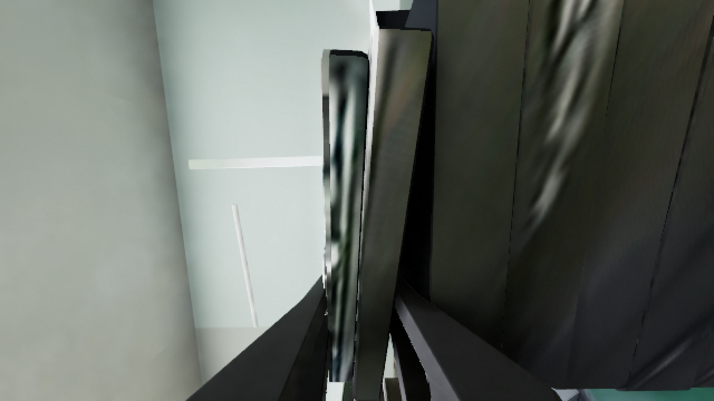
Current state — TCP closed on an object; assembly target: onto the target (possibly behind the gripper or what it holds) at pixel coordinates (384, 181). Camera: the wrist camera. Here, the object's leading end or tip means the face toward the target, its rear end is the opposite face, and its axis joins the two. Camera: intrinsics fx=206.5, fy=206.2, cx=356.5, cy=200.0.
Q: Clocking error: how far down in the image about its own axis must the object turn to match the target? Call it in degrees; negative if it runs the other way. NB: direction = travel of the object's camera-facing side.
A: -14.8
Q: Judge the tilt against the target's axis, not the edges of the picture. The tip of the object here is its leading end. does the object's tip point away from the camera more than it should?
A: yes
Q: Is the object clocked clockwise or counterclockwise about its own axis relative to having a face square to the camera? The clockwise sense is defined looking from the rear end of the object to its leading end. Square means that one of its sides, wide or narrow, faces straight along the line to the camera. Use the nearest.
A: clockwise
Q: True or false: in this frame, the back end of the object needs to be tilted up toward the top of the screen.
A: False
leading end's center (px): (370, 183)
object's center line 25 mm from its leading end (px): (343, 182)
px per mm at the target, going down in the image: 1.1
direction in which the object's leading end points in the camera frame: [1.00, 0.03, 0.03]
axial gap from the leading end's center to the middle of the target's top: 13.0 mm
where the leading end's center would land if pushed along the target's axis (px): (384, 183)
